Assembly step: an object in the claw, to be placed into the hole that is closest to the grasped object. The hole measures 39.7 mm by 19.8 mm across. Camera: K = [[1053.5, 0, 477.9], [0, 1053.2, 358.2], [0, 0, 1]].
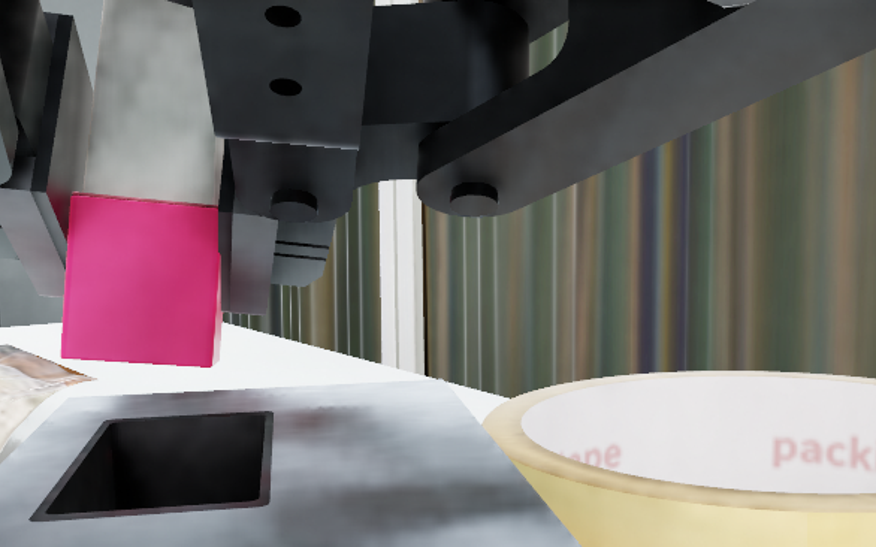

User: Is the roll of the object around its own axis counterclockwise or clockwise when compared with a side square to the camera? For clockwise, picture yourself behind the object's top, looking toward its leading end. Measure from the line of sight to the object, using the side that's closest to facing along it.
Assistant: Clockwise
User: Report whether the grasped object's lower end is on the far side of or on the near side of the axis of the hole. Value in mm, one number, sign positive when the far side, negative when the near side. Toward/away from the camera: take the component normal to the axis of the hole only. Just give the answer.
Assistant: 27
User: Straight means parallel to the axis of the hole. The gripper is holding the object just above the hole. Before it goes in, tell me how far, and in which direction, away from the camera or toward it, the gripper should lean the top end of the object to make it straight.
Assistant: 8 degrees, toward the camera
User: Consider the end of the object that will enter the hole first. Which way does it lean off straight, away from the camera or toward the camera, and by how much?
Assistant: Toward the camera, 8°
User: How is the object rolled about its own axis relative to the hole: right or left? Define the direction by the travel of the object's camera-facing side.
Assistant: Right
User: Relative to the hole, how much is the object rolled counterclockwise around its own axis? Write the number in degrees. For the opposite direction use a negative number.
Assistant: 2
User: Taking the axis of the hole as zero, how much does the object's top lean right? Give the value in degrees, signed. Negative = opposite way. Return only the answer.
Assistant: 7
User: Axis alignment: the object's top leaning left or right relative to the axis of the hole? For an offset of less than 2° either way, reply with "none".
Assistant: Right
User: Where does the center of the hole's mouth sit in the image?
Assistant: (174, 455)
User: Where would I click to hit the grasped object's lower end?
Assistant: (150, 360)
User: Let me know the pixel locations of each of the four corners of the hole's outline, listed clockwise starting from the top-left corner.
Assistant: (110, 422), (265, 414), (259, 500), (42, 515)
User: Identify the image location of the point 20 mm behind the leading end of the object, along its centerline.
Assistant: (160, 213)
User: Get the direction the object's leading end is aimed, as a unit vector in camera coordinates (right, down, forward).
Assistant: [-0.07, 1.00, 0.00]
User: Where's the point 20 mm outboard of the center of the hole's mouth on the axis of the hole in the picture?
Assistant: (162, 279)
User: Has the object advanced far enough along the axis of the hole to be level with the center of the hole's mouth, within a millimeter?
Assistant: No
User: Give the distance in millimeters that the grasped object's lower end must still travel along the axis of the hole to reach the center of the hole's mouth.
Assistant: 7 mm
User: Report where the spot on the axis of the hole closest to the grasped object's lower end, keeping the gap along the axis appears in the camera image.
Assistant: (170, 395)
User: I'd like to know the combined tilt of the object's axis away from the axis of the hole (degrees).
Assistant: 11°
